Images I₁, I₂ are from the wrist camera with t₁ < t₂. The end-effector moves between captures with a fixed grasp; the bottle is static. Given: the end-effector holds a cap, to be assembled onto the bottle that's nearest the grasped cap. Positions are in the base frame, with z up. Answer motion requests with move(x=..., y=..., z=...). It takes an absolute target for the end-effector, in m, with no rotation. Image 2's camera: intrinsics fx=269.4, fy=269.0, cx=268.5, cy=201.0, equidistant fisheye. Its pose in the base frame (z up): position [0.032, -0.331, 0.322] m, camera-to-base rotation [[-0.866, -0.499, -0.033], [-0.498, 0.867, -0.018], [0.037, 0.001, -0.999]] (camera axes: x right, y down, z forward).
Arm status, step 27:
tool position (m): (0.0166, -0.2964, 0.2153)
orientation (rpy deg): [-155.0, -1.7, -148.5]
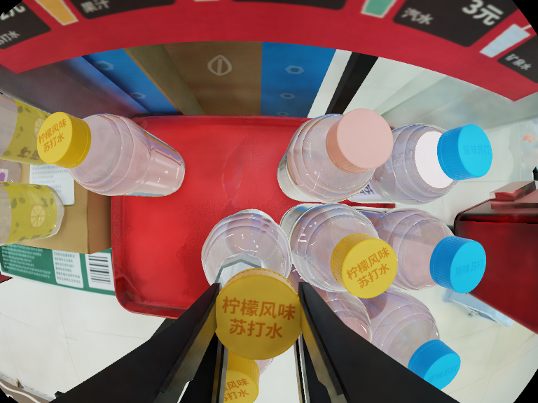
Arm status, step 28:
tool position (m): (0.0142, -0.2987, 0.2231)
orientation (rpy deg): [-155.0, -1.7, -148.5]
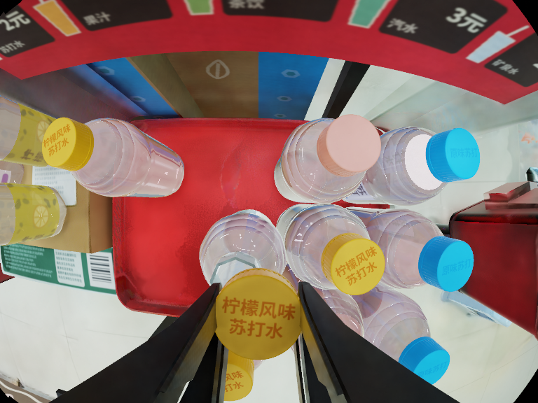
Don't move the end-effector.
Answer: move(x=0.0142, y=-0.2987, z=0.2231)
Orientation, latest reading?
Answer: [-155.0, -1.7, -148.5]
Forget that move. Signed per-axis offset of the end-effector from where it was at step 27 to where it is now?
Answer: (-0.0024, -0.0023, 0.0078)
